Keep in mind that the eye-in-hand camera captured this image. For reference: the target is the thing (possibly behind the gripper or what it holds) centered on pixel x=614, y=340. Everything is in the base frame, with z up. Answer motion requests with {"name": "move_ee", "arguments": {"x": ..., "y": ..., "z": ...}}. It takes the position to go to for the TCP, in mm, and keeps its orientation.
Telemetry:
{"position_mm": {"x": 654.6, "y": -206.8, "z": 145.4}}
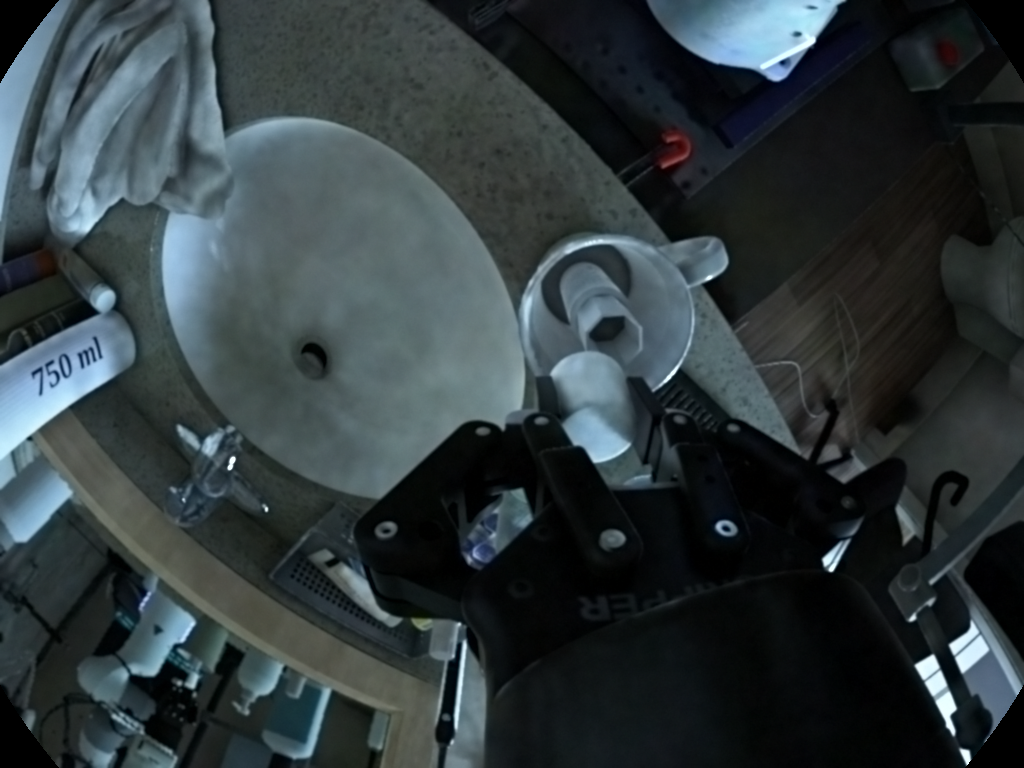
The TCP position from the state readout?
{"x": 654.6, "y": -206.8, "z": 145.4}
